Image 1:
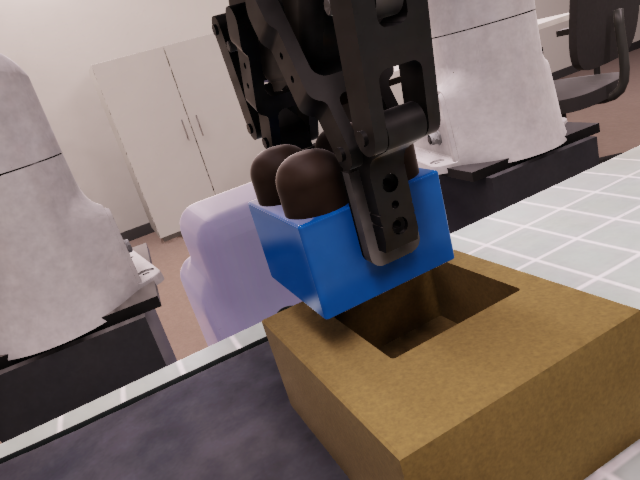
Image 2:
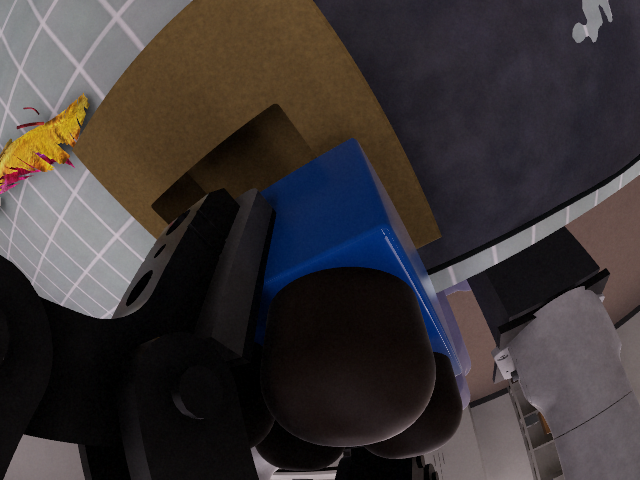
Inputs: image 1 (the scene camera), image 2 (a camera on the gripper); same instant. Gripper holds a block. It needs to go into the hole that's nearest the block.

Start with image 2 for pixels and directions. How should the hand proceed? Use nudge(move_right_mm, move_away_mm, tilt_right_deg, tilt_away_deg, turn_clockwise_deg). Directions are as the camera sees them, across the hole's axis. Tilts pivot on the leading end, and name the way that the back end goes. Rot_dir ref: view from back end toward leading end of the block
nudge(-21.4, -0.4, 1, 1, 0)
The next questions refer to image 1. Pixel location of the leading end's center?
[356, 268]
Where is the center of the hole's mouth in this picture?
[412, 298]
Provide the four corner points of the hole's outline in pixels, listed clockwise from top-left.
[319, 306], [427, 255], [521, 289], [392, 359]
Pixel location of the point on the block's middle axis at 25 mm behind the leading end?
[343, 216]
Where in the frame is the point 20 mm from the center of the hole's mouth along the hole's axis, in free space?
[402, 257]
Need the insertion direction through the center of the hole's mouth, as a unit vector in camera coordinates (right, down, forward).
[0.27, 0.91, 0.32]
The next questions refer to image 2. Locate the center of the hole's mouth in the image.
[259, 223]
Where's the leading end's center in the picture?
[316, 264]
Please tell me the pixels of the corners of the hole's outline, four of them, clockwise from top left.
[149, 206], [276, 101], [374, 242], [252, 299]
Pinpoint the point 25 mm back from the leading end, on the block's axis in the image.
[316, 328]
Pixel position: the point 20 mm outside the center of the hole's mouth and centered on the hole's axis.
[250, 259]
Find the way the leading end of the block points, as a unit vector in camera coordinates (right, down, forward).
[-0.01, -0.62, 0.79]
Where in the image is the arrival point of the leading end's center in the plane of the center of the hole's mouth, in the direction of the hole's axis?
[315, 230]
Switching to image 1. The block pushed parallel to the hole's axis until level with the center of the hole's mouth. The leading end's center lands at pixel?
[366, 303]
